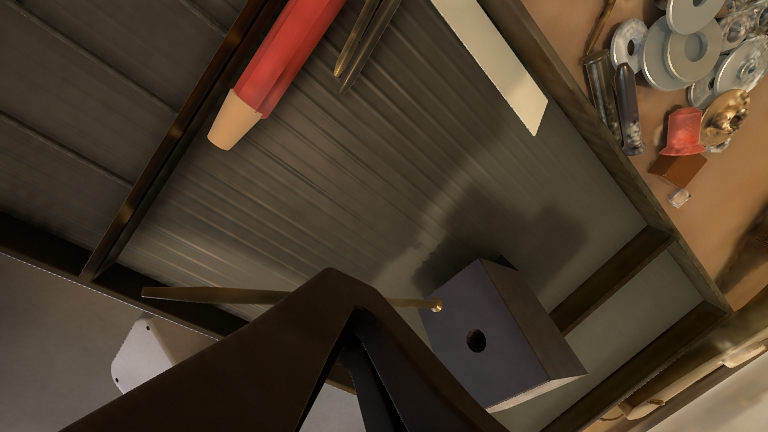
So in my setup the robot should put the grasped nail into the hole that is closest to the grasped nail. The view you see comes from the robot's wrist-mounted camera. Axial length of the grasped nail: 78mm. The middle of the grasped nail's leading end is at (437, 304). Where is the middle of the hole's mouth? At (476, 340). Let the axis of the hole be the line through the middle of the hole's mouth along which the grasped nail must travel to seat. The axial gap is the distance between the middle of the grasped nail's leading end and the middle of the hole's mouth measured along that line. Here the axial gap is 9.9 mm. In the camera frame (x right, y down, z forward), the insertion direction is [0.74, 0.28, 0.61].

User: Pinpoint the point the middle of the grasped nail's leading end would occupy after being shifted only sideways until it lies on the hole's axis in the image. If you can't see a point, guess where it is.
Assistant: (457, 340)
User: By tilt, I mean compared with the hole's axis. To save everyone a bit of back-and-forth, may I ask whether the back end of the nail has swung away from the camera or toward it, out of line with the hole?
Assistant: Toward
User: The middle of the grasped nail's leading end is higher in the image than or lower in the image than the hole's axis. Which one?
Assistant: Higher
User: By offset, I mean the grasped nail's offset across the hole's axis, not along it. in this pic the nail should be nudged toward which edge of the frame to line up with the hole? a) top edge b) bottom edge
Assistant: b
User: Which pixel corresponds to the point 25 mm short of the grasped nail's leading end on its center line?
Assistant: (389, 302)
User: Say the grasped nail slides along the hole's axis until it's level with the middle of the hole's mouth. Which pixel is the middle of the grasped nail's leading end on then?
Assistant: (455, 307)
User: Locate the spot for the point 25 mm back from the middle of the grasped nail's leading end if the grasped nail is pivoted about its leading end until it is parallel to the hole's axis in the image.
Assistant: (380, 296)
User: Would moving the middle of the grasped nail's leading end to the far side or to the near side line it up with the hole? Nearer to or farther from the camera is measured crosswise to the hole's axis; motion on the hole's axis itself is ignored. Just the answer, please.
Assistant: Near side
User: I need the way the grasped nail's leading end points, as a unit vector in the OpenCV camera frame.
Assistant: [0.64, 0.24, 0.73]
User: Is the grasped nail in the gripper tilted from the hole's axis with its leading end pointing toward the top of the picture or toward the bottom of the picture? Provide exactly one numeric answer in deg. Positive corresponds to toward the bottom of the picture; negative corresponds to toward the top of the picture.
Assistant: -3.6
